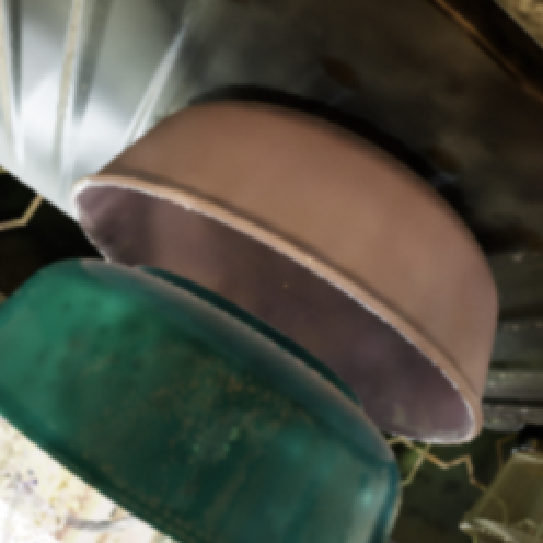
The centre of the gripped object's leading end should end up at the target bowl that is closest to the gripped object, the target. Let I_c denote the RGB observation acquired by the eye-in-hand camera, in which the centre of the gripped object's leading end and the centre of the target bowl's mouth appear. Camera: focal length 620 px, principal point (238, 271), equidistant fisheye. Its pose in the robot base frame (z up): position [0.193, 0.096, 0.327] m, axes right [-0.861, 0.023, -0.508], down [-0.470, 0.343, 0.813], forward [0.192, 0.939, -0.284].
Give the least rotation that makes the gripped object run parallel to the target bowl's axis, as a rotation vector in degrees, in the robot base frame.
[1, -1, 0]
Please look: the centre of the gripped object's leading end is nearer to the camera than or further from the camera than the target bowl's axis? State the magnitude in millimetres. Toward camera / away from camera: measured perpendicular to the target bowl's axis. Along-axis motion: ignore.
Can't tell exactly from this view: probably between 7.0 mm nearer and 3.0 mm further. I'd look again from closer, or from another side.
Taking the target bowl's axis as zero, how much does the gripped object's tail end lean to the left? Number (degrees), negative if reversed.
1
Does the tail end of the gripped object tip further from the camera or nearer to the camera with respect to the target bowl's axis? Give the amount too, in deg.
Further, 1°
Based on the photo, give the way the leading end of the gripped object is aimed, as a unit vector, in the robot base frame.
[-0.02, -0.01, -1.00]
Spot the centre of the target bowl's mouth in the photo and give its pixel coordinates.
(262, 329)
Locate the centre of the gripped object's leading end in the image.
(245, 344)
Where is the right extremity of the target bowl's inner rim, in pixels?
(447, 437)
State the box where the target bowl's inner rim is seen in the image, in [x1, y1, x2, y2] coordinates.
[76, 186, 469, 437]
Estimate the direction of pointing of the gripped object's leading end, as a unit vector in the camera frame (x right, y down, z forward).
[0.53, -0.81, 0.27]
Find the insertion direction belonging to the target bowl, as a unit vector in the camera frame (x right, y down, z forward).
[0.51, -0.81, 0.28]
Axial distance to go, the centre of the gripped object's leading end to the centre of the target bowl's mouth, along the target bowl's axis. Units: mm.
5.6 mm
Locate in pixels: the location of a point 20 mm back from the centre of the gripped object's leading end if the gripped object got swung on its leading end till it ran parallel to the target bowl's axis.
(203, 413)
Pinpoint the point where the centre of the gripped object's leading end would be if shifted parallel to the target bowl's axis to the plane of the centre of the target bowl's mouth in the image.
(257, 325)
